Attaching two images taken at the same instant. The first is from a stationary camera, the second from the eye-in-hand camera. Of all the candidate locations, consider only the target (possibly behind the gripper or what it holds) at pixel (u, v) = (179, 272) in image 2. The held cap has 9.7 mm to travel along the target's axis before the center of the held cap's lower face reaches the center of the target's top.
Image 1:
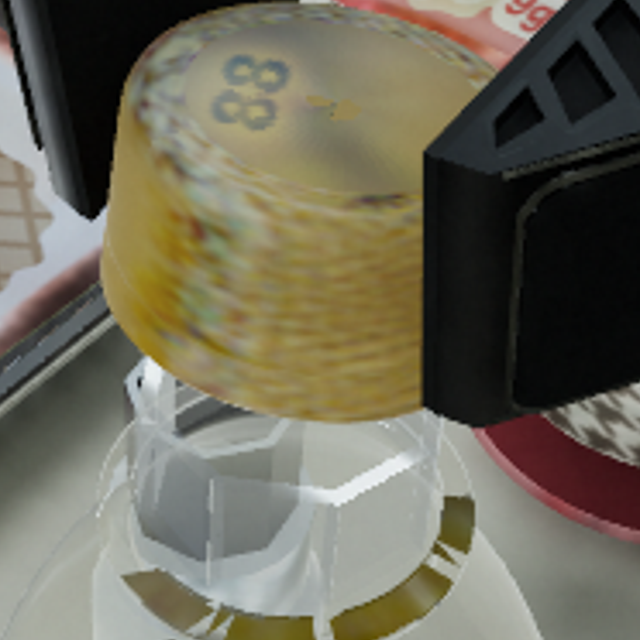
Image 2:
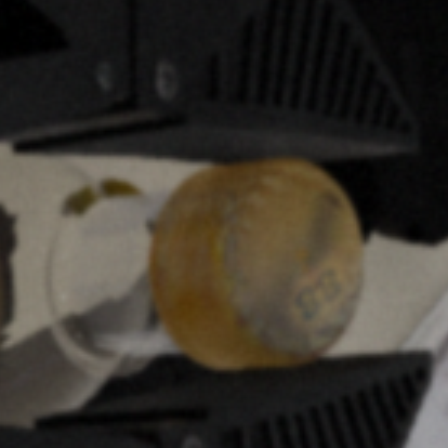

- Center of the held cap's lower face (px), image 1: [305, 291]
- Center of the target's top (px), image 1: [296, 381]
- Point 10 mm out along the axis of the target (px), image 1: [303, 291]
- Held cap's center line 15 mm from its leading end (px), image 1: [335, 123]
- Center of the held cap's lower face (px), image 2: [224, 267]
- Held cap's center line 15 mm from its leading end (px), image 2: [291, 261]
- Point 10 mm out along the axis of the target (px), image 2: [227, 266]
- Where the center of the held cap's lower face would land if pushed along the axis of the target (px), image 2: [178, 272]
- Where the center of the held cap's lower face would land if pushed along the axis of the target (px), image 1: [298, 378]

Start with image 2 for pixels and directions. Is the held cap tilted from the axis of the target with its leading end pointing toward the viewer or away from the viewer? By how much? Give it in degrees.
Away, 9°
